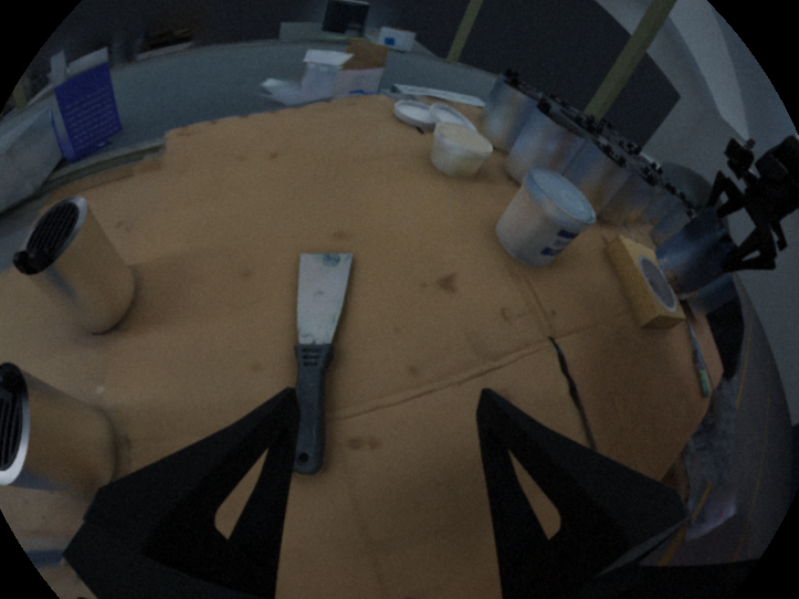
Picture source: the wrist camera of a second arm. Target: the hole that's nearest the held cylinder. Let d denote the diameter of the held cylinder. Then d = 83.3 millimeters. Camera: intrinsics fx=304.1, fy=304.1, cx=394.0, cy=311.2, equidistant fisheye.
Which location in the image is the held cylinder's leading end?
(670, 273)

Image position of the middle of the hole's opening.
(658, 282)

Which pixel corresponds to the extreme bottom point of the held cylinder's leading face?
(683, 299)

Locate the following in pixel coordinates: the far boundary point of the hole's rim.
(664, 277)

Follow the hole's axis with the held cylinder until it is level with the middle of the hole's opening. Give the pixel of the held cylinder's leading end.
(657, 283)

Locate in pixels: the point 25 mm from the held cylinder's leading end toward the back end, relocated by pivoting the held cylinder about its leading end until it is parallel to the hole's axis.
(682, 263)

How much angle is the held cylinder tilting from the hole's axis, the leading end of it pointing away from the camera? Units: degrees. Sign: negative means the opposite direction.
-1

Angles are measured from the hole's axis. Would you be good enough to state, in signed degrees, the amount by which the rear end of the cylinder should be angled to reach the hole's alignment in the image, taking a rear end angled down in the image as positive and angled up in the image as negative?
-5°

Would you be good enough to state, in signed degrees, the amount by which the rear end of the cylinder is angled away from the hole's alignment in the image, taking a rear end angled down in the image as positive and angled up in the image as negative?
+5°

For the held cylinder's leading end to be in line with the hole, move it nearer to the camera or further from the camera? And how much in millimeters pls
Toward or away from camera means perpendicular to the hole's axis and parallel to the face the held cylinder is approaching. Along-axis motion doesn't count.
Hard to tell from this view: probably between 10.0 mm nearer and 14.0 mm further. A closer look or another angle would help.
